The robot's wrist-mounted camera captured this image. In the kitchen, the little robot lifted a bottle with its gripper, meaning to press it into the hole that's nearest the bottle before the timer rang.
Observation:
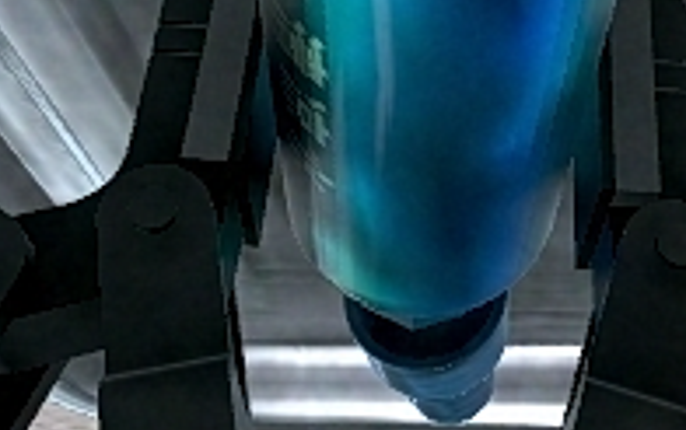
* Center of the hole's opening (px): (425, 291)
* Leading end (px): (418, 263)
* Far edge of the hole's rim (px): (407, 231)
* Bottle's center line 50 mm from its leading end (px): (429, 105)
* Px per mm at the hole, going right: 5.7
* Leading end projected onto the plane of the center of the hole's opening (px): (426, 292)
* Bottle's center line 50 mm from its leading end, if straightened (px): (372, 101)
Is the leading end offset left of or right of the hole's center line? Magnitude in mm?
Right, 0.2 mm
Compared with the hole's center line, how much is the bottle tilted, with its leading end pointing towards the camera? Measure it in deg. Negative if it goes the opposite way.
-3.1
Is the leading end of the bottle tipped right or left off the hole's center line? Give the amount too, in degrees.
Left, 8.1°
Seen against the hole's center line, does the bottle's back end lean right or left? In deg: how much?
Right, 8.1°
